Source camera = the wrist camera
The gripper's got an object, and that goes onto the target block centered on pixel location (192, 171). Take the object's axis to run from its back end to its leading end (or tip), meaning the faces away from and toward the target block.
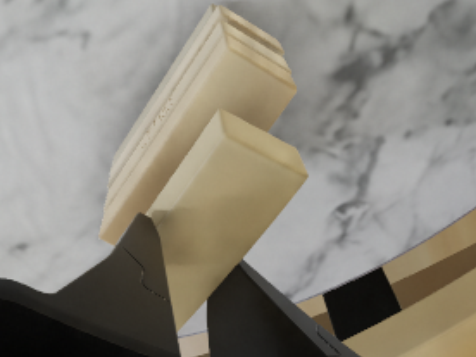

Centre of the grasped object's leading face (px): (182, 232)
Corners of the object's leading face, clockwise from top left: (218, 105), (298, 148), (154, 326), (83, 298)
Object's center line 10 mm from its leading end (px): (183, 255)
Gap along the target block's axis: 13.3 mm
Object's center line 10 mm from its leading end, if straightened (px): (182, 254)
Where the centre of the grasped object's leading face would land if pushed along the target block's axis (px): (182, 207)
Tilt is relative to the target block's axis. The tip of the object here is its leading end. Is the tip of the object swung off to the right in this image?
No.
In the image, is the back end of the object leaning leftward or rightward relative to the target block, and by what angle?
Rightward, 2°
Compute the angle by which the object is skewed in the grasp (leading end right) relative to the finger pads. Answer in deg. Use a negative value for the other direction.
0
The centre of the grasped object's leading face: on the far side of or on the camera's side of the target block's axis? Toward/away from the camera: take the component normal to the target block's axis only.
Far side
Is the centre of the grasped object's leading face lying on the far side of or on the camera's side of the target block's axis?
Far side
